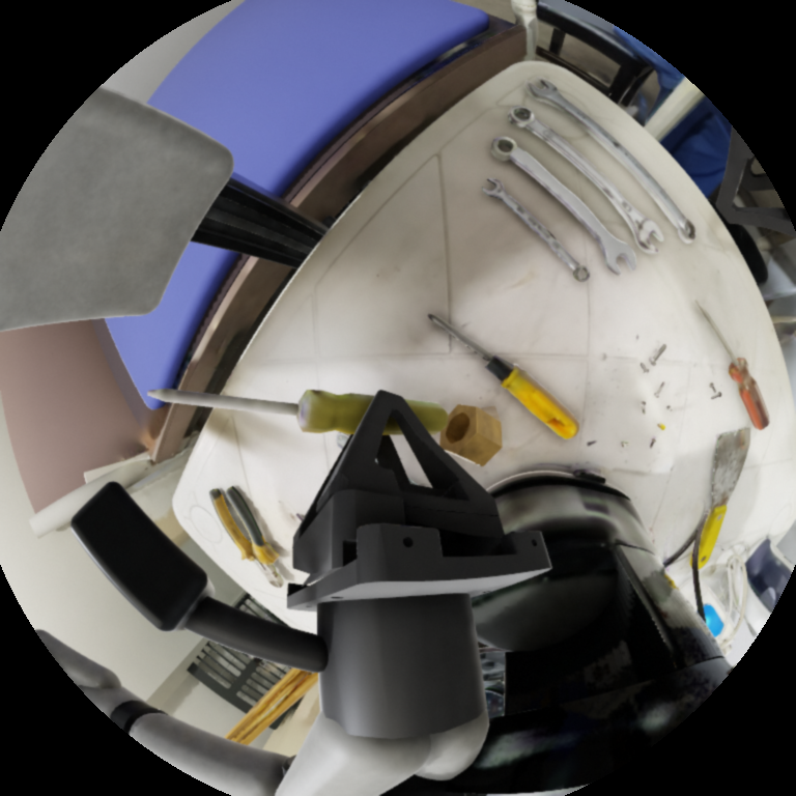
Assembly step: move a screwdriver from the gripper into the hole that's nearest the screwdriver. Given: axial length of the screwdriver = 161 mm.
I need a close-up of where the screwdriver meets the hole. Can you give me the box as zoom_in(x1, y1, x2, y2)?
zoom_in(380, 360, 490, 470)
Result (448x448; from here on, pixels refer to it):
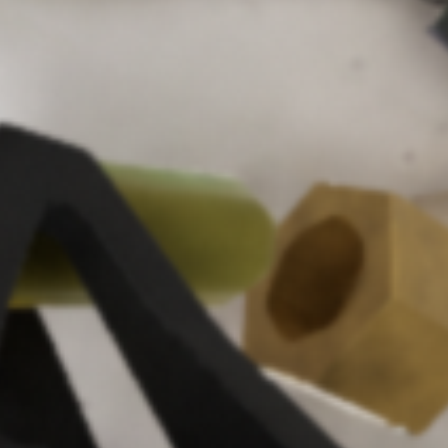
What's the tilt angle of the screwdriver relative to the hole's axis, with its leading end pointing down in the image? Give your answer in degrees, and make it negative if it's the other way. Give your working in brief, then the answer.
Leading end at (251, 242)
10 mm back along its center line: (202, 239)
If it were straight, that would be at (203, 216)
The difference has a component of 21.1 px down in the image
At about 6.76 px/mm, that's 21.1 / 6.76 = 3.1 mm
Its back end leans asin(3.1 / 10) = 18° that way, so its leading end points up in the image
Answer: -18
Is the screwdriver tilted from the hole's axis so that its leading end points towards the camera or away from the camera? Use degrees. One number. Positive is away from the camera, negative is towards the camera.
10
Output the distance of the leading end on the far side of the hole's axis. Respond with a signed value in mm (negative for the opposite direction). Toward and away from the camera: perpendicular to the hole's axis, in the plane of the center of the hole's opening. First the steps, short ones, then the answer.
Leading end at (251, 242), hole at (314, 277)
Gap along the axis ≈ 14.3 mm
Pushed straight in, it lands at (314, 277)
Its miss has a component of 0.2 px away from the camera
Scale that way ≈ 3.95 px/mm
Offset = 0.2 / 3.95 = 0.1 mm
Answer: 0.1
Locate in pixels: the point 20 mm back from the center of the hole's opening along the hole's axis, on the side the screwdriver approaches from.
(224, 228)
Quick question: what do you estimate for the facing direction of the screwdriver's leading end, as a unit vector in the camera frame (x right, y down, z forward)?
[0.82, 0.09, 0.56]
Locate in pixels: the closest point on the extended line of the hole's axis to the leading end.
(251, 243)
